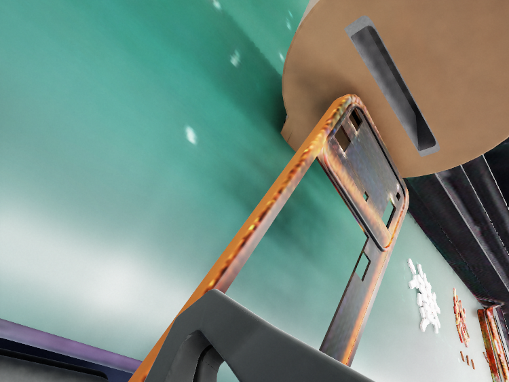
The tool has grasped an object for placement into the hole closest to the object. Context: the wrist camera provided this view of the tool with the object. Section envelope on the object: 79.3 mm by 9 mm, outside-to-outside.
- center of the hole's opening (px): x=398, y=96
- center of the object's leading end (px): x=379, y=147
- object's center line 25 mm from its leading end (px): x=365, y=175
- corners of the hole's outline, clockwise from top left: x=350, y=36, x=371, y=22, x=438, y=144, x=418, y=151
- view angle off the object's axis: 40 deg
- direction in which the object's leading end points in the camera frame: [0.52, -0.68, 0.52]
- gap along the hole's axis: 10 mm
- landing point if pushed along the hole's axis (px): x=380, y=135
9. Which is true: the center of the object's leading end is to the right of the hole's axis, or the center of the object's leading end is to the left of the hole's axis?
left
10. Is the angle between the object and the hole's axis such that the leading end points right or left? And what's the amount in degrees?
right, 15 deg
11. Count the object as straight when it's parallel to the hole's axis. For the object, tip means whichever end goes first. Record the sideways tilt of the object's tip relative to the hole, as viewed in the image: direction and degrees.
Right, 15°
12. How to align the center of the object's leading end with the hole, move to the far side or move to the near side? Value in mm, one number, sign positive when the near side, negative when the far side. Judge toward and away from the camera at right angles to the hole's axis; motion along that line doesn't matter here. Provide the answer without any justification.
25
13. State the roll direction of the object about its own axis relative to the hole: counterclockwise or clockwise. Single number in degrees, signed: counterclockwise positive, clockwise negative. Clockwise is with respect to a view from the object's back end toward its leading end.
-1
